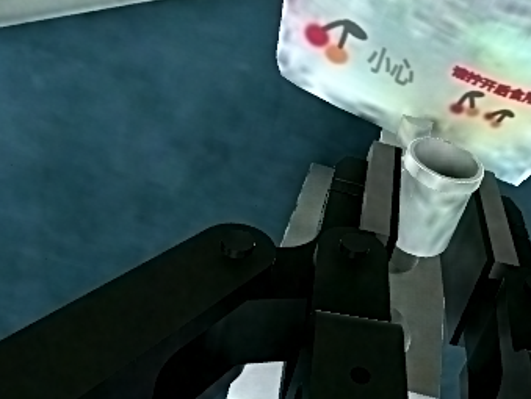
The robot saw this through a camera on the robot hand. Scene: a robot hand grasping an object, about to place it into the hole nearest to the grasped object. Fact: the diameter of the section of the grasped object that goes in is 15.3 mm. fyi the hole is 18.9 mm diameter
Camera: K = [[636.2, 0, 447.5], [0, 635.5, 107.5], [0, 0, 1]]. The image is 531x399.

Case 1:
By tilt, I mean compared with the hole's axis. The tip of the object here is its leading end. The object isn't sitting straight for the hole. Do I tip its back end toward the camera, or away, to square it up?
Toward
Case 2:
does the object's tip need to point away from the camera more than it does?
yes
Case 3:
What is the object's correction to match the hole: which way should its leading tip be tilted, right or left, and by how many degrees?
Left, 2 degrees
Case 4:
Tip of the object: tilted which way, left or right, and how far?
2° to the right
